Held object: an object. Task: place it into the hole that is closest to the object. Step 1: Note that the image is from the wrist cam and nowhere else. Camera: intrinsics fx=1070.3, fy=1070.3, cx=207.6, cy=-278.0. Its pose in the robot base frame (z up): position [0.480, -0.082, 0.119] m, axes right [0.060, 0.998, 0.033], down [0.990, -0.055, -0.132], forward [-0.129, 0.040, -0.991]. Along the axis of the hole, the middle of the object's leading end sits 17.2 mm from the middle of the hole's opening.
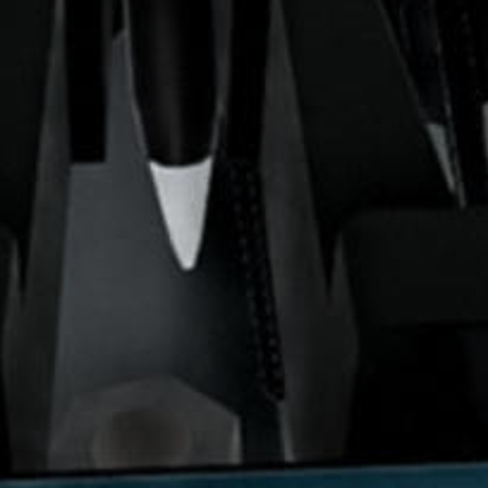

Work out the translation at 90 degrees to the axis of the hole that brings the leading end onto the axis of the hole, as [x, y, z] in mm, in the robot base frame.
[1.8, -6.5, 7.0]
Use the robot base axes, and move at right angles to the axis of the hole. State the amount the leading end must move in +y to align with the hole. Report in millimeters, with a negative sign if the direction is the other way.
-6.5
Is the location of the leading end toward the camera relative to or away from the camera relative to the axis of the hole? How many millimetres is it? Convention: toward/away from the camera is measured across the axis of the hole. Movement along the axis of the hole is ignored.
Away, 7.0 mm
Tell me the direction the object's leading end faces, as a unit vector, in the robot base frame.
[0.97, 0.01, -0.25]
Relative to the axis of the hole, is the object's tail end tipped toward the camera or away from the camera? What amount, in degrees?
0 degrees
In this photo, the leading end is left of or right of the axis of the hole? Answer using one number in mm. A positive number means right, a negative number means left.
6.7
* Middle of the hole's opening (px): [141, 444]
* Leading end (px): [187, 265]
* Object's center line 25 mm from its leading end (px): [175, 70]
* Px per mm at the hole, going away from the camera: 6.7
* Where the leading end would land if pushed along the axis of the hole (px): [195, 394]
